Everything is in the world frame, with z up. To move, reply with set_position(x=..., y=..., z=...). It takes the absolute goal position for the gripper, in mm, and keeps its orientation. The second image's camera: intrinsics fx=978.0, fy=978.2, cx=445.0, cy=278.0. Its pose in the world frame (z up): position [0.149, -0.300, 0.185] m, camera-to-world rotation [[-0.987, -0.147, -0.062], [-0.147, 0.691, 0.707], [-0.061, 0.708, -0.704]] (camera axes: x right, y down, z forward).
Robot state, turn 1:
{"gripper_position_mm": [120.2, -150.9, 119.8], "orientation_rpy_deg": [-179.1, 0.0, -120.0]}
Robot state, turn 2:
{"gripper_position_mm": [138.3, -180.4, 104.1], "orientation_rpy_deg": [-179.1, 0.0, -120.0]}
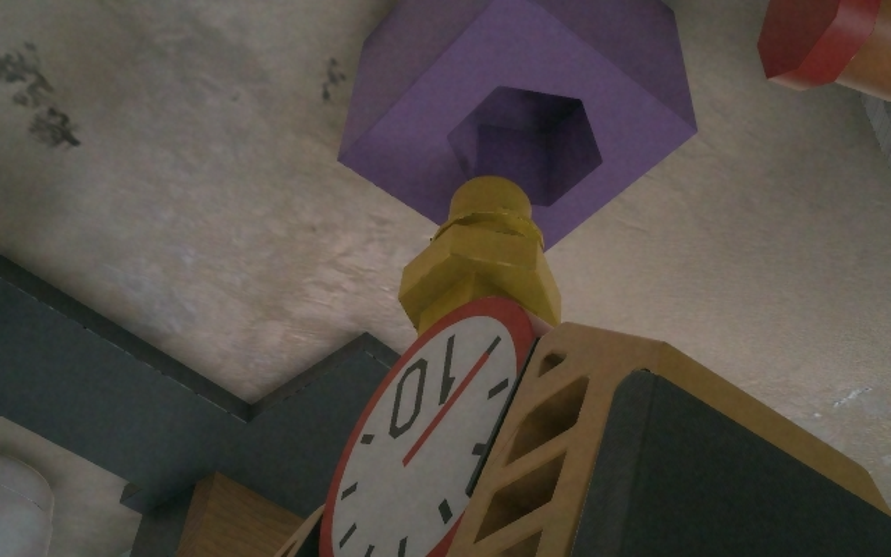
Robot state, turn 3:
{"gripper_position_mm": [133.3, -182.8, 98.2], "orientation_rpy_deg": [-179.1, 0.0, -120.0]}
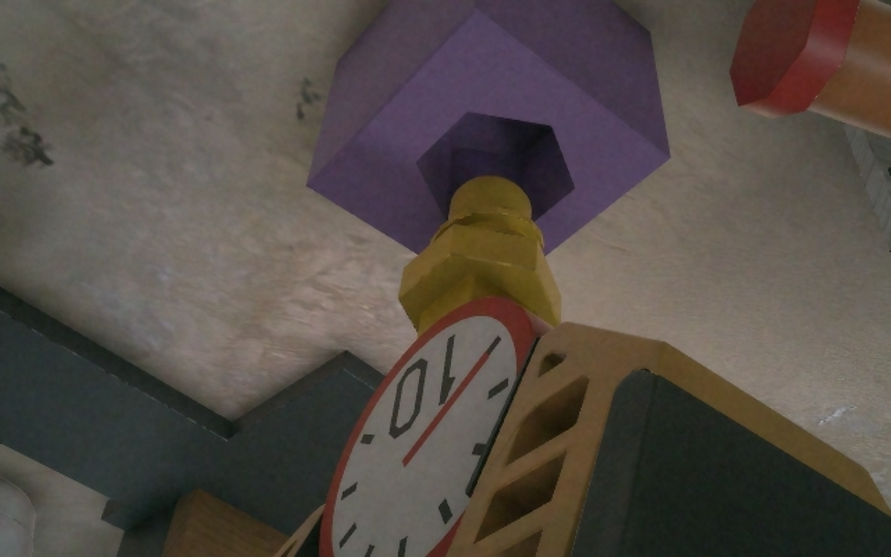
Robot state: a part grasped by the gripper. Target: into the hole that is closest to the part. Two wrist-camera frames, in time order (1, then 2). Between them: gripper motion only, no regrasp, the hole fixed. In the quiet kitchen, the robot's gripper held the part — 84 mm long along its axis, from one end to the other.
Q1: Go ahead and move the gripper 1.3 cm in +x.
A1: set_position(x=146.3, y=-182.8, z=98.2)
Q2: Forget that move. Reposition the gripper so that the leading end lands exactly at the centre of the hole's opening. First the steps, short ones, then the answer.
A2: Now at [133.3, -182.8, 98.2]
Move by [0.2, -5.0, -2.0]
x: 133.3 + 0.2 = 133.5
y: -182.8 - 5.0 = -187.8
z: 98.2 - 2.0 = 96.2
Final answer: set_position(x=133.5, y=-187.8, z=96.2)
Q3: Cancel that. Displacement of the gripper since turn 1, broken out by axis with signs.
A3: [13.1, -31.9, -21.6]
